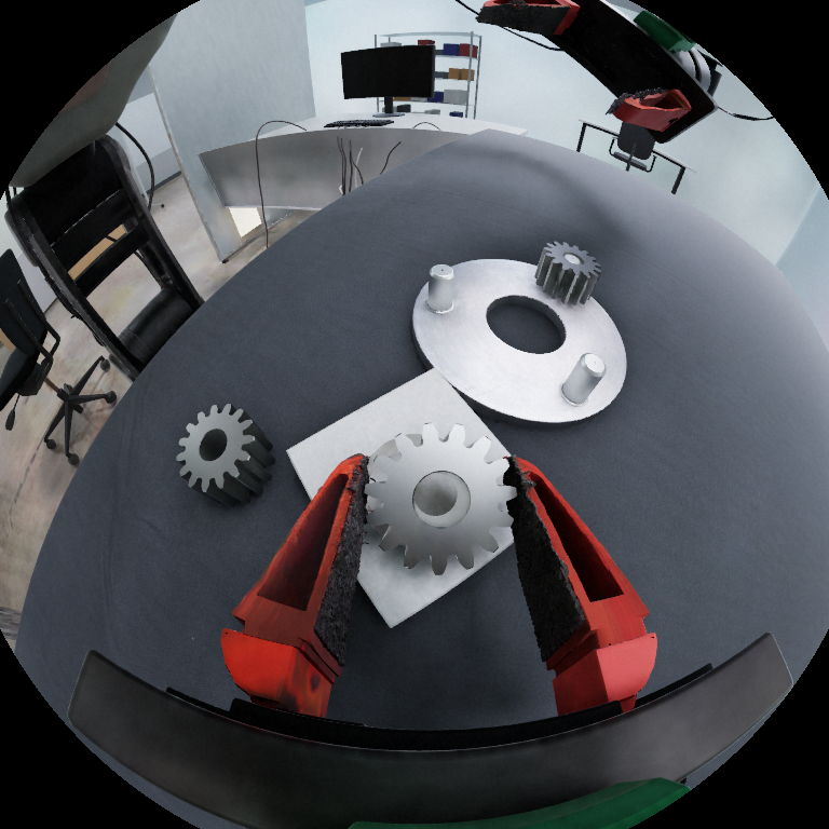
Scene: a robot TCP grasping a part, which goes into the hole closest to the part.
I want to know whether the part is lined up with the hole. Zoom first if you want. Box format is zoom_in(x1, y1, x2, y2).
zoom_in(330, 350, 570, 590)
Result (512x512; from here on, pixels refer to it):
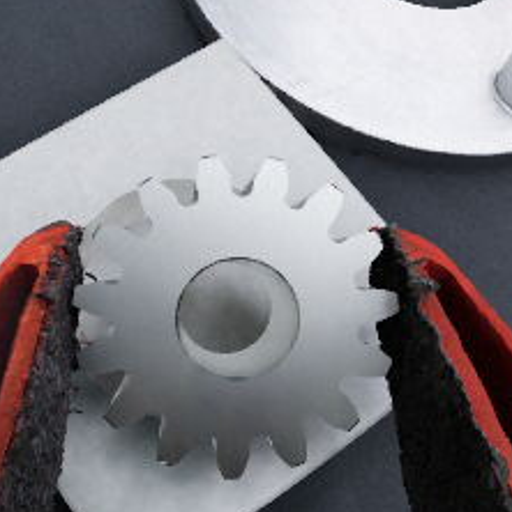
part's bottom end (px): (224, 307)
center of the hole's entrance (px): (188, 293)
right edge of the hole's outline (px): (317, 310)
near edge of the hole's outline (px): (168, 420)
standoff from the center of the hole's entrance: 7.4 mm
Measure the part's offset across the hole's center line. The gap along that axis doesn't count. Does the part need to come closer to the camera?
No.
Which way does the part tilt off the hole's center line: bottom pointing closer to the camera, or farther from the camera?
farther
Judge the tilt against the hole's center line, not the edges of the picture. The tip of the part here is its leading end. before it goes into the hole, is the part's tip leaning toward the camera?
no
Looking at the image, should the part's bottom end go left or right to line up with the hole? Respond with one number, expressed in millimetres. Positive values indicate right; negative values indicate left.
-6.3
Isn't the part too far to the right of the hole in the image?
Yes
